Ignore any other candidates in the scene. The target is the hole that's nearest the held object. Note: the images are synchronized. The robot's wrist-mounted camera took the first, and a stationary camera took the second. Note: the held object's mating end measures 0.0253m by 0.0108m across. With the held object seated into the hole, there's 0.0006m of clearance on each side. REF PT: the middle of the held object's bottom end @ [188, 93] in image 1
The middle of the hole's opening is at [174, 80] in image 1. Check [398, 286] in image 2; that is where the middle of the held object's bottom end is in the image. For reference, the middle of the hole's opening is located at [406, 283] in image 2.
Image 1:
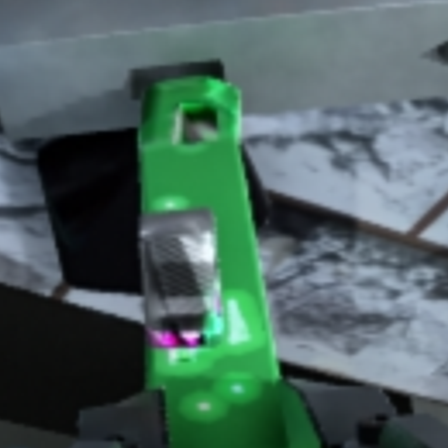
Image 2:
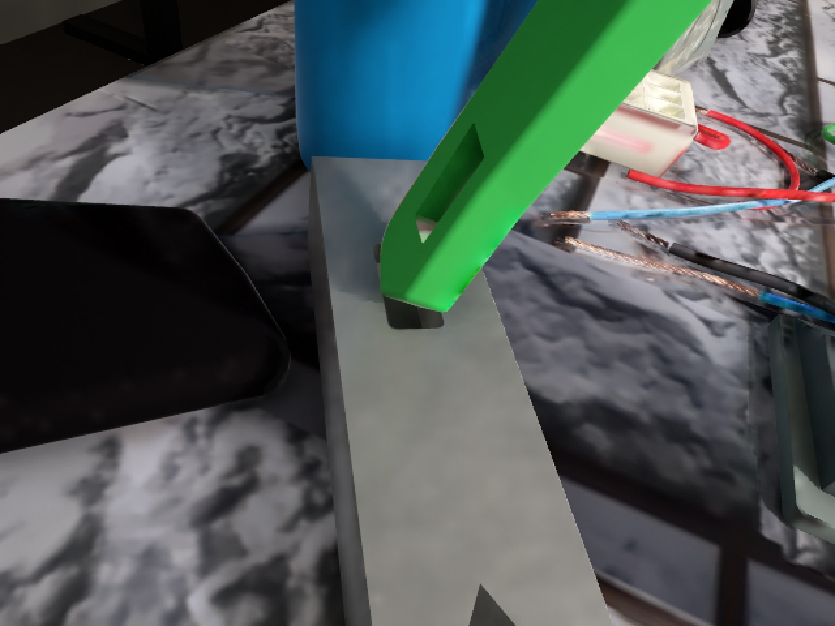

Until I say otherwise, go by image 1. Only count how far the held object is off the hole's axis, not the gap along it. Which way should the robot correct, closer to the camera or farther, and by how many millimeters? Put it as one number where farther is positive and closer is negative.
-2 mm
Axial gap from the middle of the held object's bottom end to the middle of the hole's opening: 3 mm

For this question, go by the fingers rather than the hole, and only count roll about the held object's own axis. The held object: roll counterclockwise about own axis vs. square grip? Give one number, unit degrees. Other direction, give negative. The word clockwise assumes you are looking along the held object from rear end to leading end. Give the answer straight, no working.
1
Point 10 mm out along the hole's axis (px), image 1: [175, 108]

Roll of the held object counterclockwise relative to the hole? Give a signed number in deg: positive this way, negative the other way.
-4

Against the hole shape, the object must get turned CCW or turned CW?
CCW
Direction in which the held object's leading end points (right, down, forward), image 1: [0.02, -0.53, 0.85]

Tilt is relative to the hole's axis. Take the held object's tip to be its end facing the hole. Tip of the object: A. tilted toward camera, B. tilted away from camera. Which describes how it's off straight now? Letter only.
B

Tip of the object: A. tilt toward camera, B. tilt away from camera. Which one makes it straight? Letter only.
A
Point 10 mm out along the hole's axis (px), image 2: [414, 249]
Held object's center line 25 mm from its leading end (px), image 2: [463, 200]
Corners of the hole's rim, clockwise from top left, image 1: [121, 69], [222, 59], [226, 90], [128, 100]
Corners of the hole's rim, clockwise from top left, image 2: [372, 243], [421, 244], [445, 328], [389, 329]
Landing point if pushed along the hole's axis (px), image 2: [397, 294]
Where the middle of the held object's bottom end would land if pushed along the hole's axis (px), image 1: [188, 85]
